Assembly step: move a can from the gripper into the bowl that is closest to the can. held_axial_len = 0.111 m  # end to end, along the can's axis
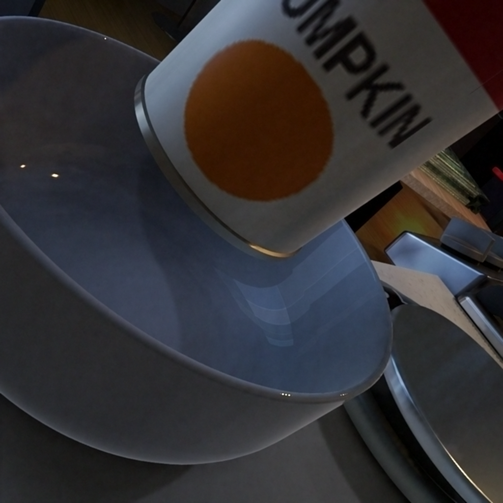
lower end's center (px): [225, 164]
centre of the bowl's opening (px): [207, 183]
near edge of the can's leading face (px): [190, 207]
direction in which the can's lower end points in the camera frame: [-0.73, 0.52, 0.45]
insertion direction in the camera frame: [-0.60, 0.66, 0.45]
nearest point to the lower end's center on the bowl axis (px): [228, 157]
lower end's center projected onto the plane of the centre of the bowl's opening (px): [204, 191]
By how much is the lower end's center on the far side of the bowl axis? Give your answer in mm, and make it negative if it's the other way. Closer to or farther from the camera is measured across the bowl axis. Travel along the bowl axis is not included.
-7.4
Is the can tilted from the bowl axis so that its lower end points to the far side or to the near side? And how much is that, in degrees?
far side, 2.5°
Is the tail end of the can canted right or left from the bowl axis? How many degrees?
right, 10.4°
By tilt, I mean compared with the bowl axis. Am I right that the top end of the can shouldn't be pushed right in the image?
Yes
